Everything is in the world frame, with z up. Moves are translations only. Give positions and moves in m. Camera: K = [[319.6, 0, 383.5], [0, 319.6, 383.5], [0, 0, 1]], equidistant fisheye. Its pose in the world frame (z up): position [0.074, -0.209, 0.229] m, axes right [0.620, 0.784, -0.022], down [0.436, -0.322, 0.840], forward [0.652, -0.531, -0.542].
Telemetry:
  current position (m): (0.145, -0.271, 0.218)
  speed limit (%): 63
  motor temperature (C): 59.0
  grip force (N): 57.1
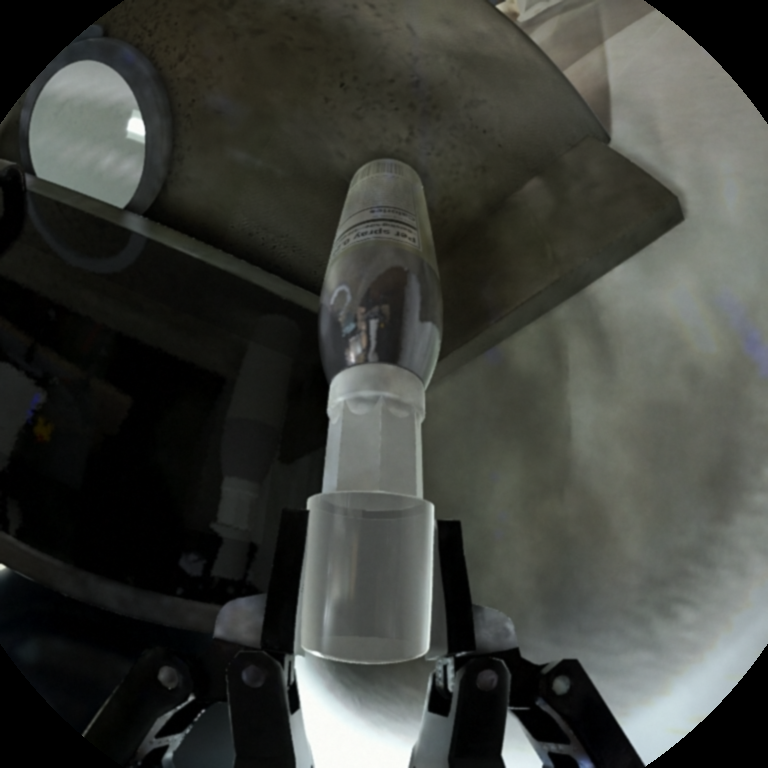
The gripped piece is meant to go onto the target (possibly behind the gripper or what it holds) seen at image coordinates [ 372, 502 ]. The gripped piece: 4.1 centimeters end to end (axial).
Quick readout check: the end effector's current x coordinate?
0.145 m

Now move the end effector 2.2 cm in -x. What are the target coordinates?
(0.123, -0.271, 0.218)
